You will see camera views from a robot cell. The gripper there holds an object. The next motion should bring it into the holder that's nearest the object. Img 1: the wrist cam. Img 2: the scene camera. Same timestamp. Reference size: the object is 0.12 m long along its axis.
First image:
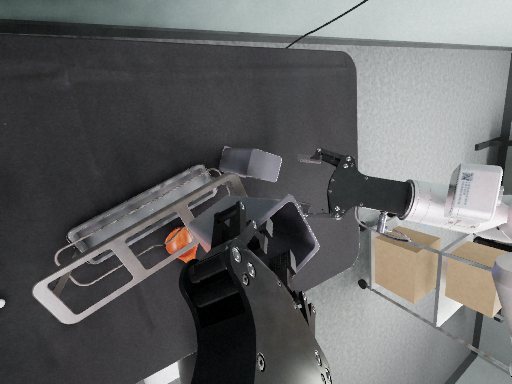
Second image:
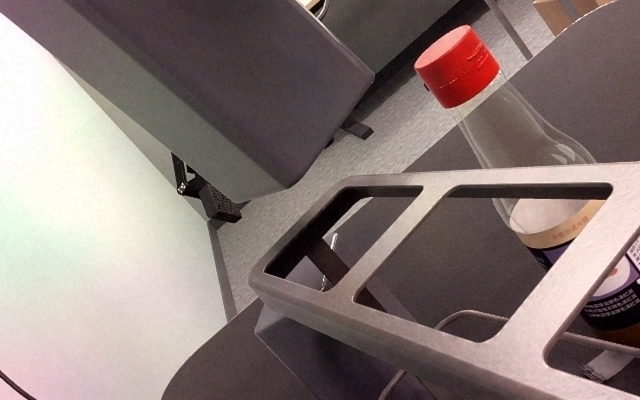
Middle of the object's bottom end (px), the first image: (218, 223)
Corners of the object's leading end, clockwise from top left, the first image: (185, 224), (228, 193), (247, 222), (208, 254)
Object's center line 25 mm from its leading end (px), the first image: (226, 227)
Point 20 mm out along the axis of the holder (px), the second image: (298, 189)
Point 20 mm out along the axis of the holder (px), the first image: (222, 210)
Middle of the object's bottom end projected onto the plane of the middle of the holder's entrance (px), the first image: (209, 216)
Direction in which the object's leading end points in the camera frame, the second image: [0.73, 0.63, 0.26]
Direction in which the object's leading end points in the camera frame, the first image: [-0.47, -0.03, 0.88]
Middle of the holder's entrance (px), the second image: (336, 232)
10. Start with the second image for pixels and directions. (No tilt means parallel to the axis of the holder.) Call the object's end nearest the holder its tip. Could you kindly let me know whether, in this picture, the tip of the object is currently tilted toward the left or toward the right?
The tip is tilted toward the right.
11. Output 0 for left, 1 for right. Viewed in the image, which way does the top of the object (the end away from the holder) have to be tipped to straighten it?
1
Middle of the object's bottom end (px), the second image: (301, 144)
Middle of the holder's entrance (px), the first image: (216, 206)
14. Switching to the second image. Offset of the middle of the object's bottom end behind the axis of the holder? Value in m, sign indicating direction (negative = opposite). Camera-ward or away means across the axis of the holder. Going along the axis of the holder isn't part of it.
-0.0109
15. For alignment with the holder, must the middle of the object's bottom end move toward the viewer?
No
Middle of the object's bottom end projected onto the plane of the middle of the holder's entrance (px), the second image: (367, 221)
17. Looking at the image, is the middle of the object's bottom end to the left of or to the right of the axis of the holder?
Right
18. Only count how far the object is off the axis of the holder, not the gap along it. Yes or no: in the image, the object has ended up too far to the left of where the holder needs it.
No
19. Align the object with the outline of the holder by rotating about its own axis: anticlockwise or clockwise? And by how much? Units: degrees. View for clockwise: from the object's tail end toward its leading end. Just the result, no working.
4.4 degrees clockwise
